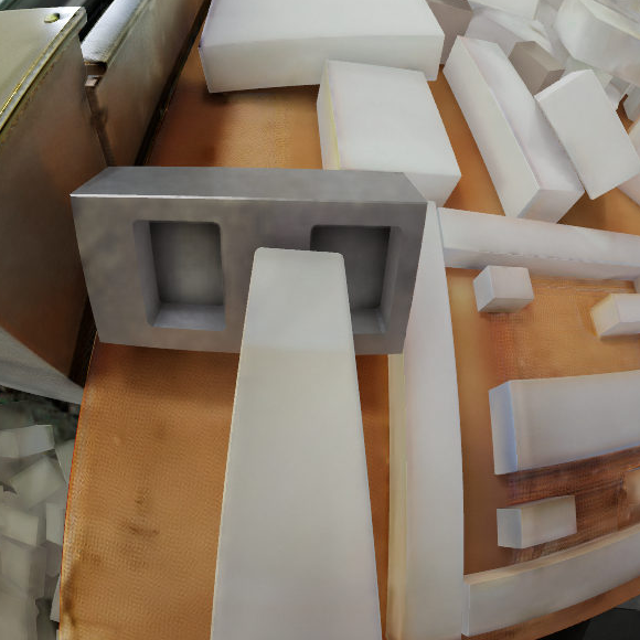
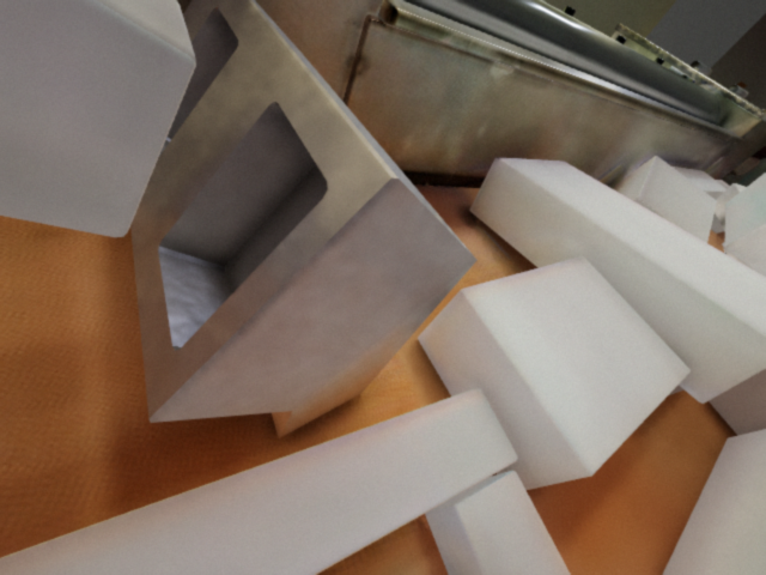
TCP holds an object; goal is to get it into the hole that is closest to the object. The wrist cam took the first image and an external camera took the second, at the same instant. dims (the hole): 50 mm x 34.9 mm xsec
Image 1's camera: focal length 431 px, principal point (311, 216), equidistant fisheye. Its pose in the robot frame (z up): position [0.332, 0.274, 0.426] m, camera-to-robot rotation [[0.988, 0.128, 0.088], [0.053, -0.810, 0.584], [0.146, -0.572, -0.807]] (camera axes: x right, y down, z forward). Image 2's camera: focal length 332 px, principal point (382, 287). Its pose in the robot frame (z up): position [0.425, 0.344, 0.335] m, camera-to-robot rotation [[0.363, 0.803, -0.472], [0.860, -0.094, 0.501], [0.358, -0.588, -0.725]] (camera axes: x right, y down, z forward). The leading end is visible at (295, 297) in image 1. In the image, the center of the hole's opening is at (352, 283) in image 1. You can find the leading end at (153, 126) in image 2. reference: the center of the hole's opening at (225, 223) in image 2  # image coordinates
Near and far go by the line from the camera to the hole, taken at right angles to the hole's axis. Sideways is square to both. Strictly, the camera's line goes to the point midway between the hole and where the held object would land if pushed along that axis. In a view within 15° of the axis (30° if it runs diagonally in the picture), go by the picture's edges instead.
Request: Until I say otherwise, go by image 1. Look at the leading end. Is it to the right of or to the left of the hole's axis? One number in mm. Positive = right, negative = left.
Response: -22.1
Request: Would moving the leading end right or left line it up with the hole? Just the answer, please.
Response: right
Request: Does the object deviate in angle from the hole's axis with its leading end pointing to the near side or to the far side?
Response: near side
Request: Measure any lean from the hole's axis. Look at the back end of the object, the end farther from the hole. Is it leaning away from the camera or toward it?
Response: Away
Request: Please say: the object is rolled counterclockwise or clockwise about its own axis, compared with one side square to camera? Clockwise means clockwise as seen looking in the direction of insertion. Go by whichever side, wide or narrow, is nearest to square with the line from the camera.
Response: clockwise
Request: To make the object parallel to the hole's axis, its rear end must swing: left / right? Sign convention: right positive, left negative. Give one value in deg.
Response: 2
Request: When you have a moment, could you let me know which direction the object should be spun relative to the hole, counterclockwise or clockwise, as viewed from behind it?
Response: Counterclockwise
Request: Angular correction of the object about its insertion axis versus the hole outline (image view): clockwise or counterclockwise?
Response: counterclockwise
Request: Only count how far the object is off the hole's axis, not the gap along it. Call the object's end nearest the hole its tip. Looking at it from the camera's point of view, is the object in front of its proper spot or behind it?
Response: front
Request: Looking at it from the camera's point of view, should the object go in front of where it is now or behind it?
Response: behind
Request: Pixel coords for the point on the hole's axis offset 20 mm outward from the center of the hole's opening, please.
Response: (359, 312)
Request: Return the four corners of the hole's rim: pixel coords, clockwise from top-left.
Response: (311, 224), (403, 226), (387, 333), (306, 333)
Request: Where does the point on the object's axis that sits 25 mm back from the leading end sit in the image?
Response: (294, 349)
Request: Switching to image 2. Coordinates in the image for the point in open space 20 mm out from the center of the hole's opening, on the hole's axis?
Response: (118, 177)
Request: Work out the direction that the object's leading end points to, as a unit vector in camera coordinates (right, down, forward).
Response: [0.66, 0.13, 0.74]
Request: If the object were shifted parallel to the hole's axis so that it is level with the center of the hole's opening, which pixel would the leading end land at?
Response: (211, 160)
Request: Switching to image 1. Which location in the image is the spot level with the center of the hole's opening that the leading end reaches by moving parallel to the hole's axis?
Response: (295, 278)
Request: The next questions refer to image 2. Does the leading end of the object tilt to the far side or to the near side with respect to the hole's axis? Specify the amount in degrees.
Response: near side, 5°
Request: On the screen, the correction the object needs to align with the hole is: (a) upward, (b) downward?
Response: (b) downward
